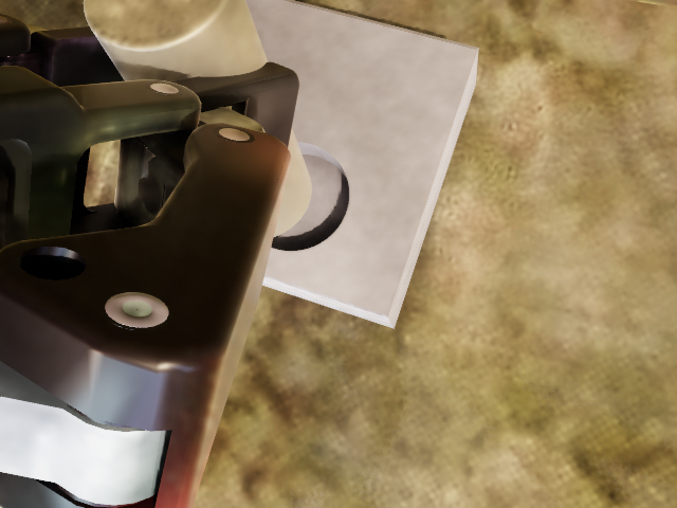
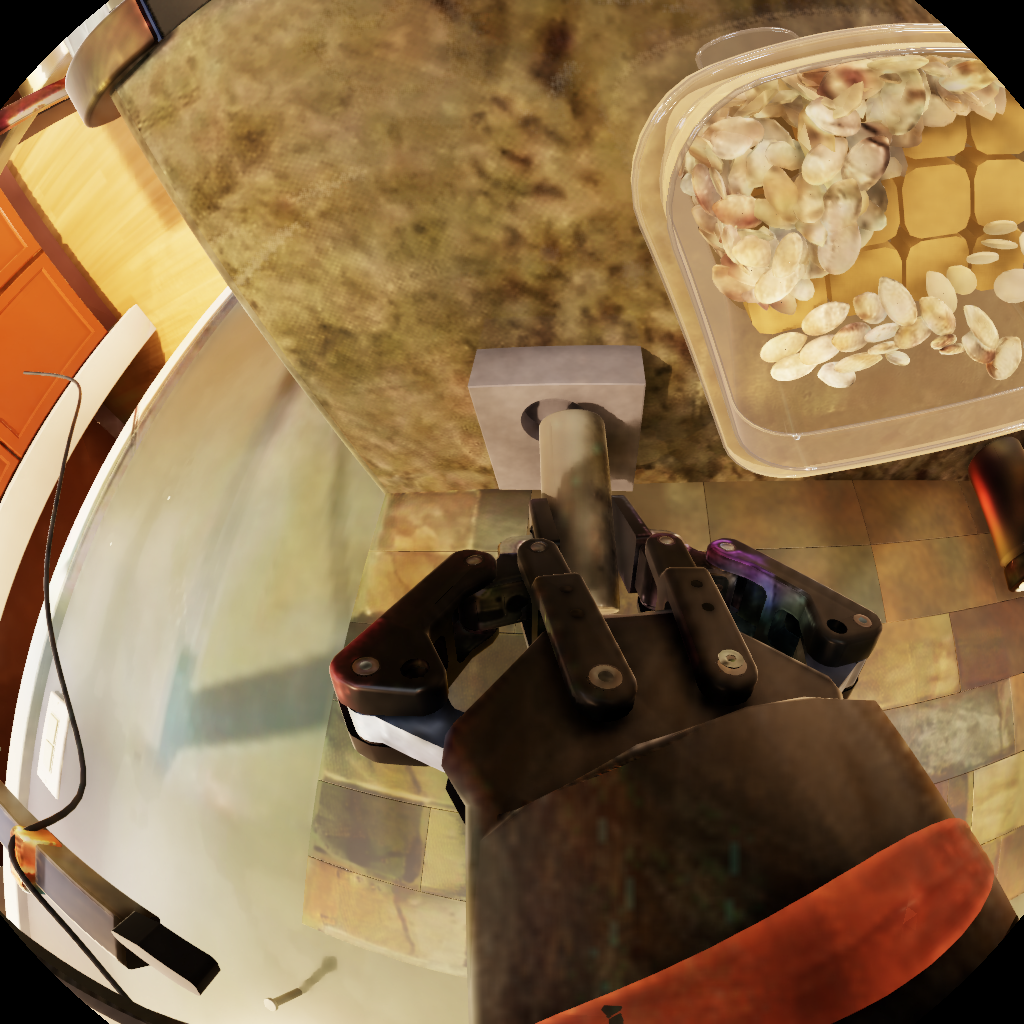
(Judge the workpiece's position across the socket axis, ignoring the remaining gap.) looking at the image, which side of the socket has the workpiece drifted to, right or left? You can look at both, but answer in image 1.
left

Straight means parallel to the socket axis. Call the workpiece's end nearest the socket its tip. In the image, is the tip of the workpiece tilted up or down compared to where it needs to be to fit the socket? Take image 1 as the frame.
down
